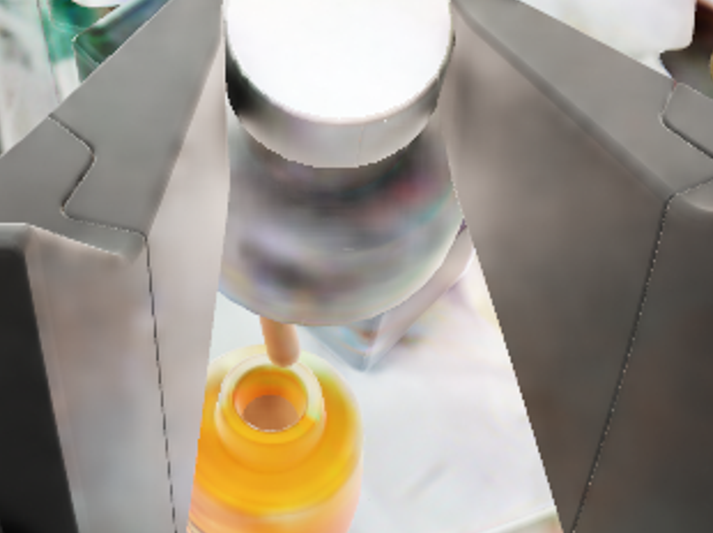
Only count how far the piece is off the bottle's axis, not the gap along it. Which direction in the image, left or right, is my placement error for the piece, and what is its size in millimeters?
Right, 2.2 mm

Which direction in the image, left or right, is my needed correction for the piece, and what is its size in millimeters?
Left, 2.2 mm

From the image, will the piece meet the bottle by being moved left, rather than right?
Yes

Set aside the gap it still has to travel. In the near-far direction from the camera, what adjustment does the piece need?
Move it nearer the camera.

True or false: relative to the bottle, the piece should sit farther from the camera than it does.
False

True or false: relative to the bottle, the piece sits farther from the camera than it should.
True

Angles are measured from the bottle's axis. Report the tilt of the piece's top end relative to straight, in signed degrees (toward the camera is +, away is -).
+8°

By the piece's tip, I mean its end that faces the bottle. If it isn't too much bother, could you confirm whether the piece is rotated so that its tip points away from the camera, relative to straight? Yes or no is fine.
Yes

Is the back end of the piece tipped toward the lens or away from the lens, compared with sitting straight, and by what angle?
Toward the lens, 8°
